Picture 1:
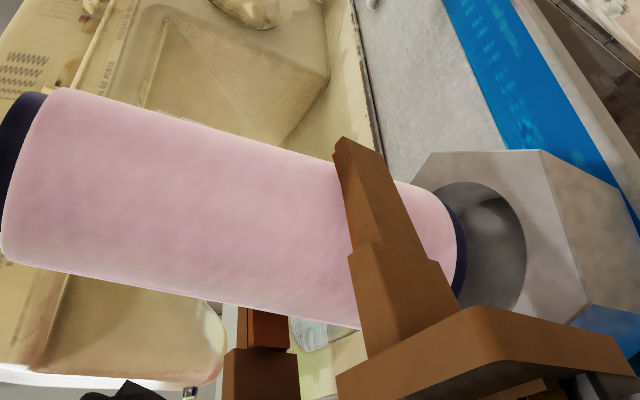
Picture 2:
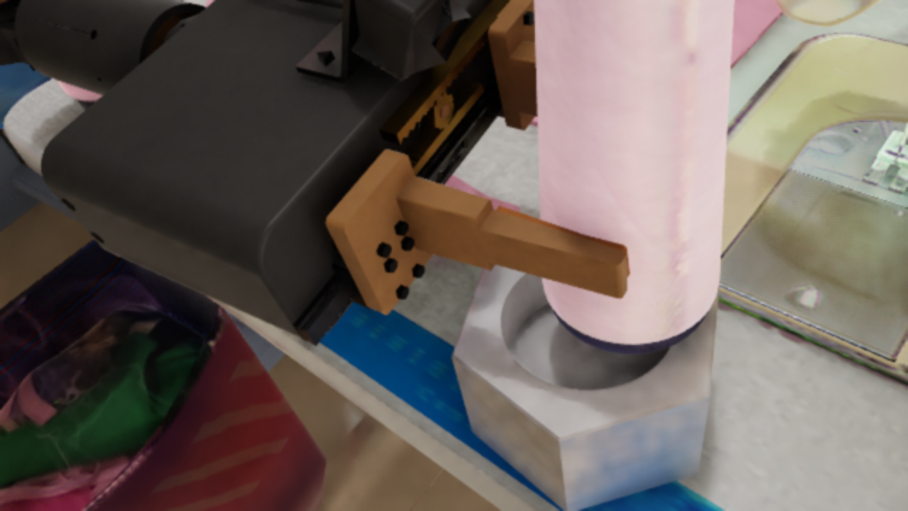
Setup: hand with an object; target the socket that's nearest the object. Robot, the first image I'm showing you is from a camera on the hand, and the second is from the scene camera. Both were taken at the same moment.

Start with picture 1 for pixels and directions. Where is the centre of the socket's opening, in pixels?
(448, 259)

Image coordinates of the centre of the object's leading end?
(412, 261)

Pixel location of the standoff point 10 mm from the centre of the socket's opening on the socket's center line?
(425, 254)

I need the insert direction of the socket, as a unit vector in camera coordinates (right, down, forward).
[0.85, 0.24, 0.46]

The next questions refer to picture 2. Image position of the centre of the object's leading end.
(628, 289)

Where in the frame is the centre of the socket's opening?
(586, 316)

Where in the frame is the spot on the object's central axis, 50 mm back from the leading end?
(629, 162)

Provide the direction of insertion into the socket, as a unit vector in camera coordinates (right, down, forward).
[0.16, 0.68, 0.72]

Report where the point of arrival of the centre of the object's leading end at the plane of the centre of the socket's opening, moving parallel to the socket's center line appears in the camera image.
(628, 291)

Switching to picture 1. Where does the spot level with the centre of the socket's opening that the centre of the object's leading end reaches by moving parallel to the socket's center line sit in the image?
(414, 262)

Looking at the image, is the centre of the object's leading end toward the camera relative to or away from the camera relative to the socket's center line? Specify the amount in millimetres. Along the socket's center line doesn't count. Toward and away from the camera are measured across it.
Away, 15 mm

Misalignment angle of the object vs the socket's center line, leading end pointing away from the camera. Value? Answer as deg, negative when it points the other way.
0

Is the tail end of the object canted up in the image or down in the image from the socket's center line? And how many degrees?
Up, 1°

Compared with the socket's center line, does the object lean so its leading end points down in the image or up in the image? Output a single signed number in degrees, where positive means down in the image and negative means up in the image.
1

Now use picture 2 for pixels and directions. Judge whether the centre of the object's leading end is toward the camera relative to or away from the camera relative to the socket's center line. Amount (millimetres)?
Away, 9 mm

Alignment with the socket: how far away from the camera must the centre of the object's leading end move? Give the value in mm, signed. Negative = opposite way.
-9
